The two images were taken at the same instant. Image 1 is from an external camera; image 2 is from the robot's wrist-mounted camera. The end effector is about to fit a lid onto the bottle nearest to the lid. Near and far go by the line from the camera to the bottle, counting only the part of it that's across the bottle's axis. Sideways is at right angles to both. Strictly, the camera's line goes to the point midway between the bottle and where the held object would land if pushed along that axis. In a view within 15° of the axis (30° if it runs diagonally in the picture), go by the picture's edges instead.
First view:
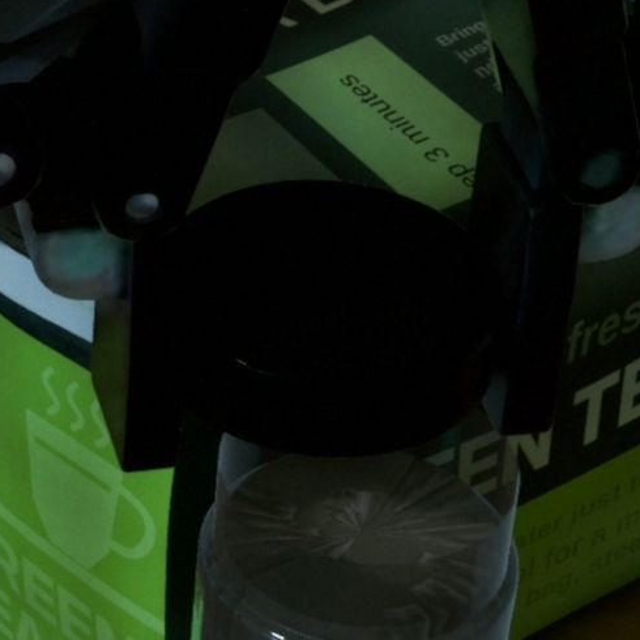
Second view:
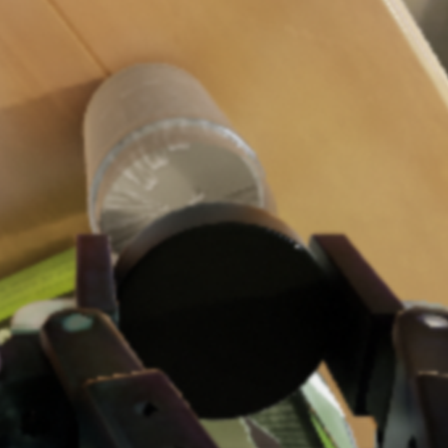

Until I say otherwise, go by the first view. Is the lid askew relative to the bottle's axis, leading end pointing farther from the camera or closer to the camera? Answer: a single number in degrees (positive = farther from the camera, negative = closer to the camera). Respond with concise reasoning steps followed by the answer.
Leading end at (321, 350)
10 mm back along its center line: (328, 288)
If it were straight, that would be at (328, 289)
The difference has a component of 0.2 px farther from the camera
At about 4.56 px/mm, that's 0.2 / 4.56 = 0.0 mm
Its rear end leans asin(0.0 / 10) = 0° that way
So: 0
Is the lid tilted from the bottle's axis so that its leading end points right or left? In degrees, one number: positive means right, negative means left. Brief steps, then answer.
Leading end at (321, 350)
10 mm back along its center line: (328, 288)
If it were straight, that would be at (328, 289)
The difference has a component of 0.1 px right
At about 7.71 px/mm, that's 0.1 / 7.71 = 0.0 mm
Its rear end leans asin(0.0 / 10) = 0° that way
So: 0
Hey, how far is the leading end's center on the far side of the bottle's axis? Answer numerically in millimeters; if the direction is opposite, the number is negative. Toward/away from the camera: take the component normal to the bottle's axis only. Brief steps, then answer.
The first view: leading end at (321, 350), bottle at (361, 533)
The second view: leading end at (211, 300), bottle at (180, 210)
Let g be the gap along the axis, d the offset away from the first view's camera, and s the offset to the right in the first view
s ≈ -7.9 mm
In the first view it looks 23.2 mm out along the axis: 0.76 g + 0.65 d + 0.01 s = 23.2
In the second view it looks -0.5 mm across the axis (right is positive): -0.65 d - 0.76 s = -0.5
Solving: g = 22.1 mm, d = 10.0 mm
So: 10.0
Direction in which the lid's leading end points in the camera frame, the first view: [-0.10, 0.81, 0.58]
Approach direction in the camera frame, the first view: [-0.10, 0.81, 0.58]
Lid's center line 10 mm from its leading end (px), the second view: (220, 323)
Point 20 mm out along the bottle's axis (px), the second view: (193, 244)
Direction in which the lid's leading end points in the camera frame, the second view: [0.01, -0.39, 0.92]
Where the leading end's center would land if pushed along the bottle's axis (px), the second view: (196, 257)
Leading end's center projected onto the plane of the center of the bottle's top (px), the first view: (308, 479)
